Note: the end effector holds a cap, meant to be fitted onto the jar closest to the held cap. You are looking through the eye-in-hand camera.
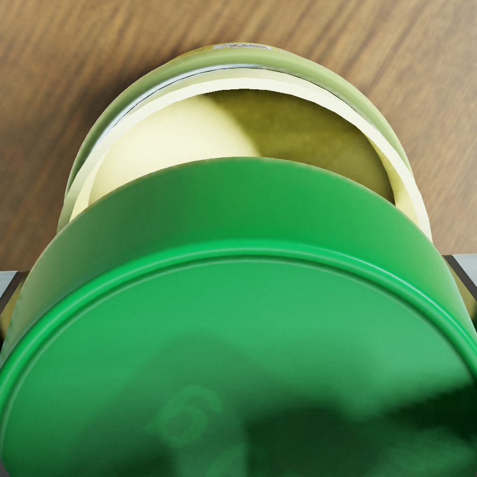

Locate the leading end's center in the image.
(240, 369)
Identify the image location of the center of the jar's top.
(244, 267)
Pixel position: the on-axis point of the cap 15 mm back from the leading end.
(243, 437)
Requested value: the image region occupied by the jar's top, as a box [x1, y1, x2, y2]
[52, 77, 432, 446]
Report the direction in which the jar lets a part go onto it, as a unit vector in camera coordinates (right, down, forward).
[-0.02, -0.12, 0.99]
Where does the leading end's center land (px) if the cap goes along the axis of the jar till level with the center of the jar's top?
(239, 336)
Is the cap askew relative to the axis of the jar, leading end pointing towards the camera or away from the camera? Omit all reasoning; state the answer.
Towards
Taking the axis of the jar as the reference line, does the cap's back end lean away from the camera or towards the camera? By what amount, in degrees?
12° away
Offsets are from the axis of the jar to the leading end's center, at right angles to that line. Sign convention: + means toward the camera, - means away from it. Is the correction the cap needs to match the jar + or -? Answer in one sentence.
The correction is +.
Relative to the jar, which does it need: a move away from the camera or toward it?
toward
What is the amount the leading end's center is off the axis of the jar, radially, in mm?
11.7
